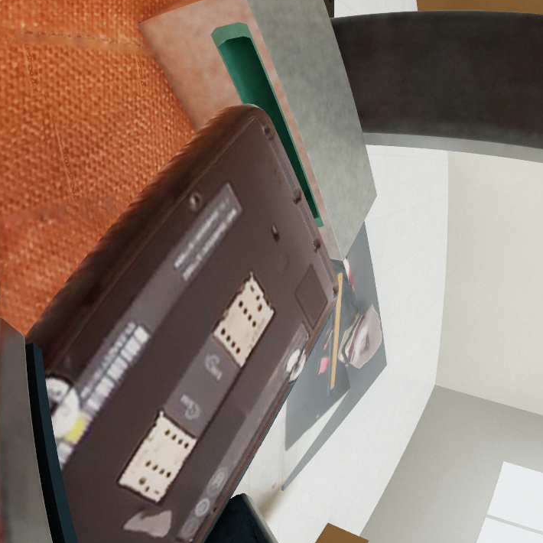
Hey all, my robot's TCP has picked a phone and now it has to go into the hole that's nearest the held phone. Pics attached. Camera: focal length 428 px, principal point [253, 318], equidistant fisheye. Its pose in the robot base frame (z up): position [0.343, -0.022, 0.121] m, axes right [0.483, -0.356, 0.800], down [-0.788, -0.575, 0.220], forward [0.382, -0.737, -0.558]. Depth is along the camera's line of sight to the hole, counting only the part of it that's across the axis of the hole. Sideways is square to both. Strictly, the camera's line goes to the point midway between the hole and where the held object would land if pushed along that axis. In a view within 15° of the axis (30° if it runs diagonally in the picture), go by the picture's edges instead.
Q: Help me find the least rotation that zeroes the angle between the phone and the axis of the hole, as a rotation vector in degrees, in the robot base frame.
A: [0, 0, 0]
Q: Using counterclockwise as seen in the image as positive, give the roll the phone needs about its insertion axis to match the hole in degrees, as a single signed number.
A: -2
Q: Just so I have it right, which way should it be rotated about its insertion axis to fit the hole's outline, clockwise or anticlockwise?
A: Clockwise
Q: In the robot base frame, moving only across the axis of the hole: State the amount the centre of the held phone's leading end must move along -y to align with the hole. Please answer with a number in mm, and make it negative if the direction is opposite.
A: -3.1
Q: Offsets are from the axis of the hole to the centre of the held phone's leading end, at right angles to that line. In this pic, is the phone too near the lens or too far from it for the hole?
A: Too near
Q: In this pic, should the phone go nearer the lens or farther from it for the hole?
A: Farther
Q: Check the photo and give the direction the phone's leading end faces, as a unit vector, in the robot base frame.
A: [1.00, 0.00, 0.00]
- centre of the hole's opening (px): [274, 137]
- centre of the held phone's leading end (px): [297, 206]
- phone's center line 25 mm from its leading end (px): [254, 272]
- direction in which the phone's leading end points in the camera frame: [0.48, -0.79, 0.38]
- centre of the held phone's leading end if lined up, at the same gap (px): [228, 193]
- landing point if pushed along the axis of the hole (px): [338, 145]
